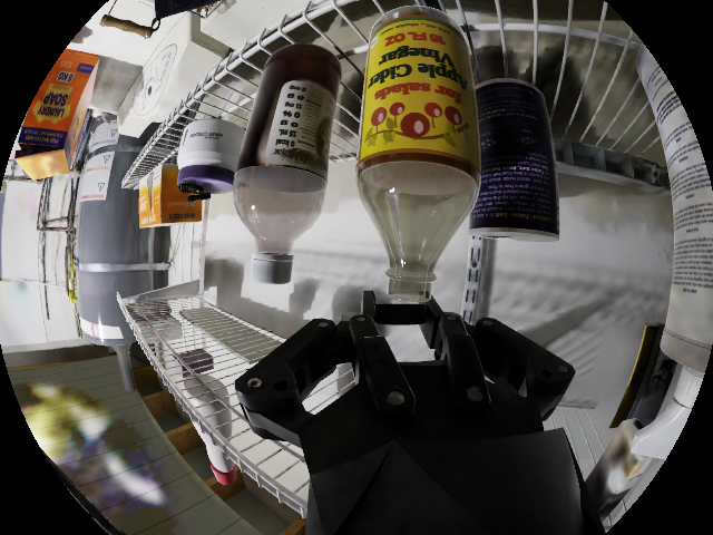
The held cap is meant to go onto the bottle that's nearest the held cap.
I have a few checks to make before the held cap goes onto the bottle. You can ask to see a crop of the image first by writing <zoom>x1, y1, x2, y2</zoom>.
<zoom>340, 230, 460, 350</zoom>
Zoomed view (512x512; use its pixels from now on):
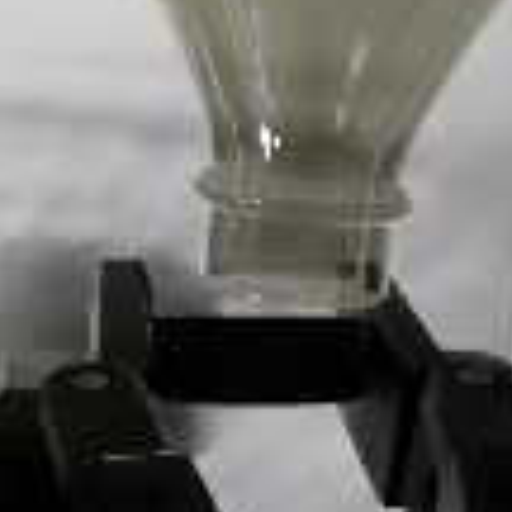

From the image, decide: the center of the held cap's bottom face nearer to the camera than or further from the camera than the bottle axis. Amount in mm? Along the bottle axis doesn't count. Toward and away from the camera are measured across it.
Can't tell exactly from this view: somewhere between 2.0 mm further and 18.0 mm further. A closer look or another angle would help.

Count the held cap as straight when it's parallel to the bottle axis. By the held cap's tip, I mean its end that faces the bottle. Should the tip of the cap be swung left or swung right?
It should be swung right.

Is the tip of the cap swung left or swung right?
It's swung left.

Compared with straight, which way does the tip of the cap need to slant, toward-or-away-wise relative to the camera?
Toward the camera

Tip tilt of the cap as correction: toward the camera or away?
As correction, the tip should be tilted 13° toward the camera.

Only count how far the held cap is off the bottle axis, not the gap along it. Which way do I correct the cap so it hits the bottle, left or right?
right
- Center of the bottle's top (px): (292, 290)
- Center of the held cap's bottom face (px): (259, 318)
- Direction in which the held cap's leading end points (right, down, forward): [0.02, -0.99, 0.17]
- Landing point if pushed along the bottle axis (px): (264, 274)
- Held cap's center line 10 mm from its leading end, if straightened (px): (251, 386)
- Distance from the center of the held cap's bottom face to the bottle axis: 11.0 mm
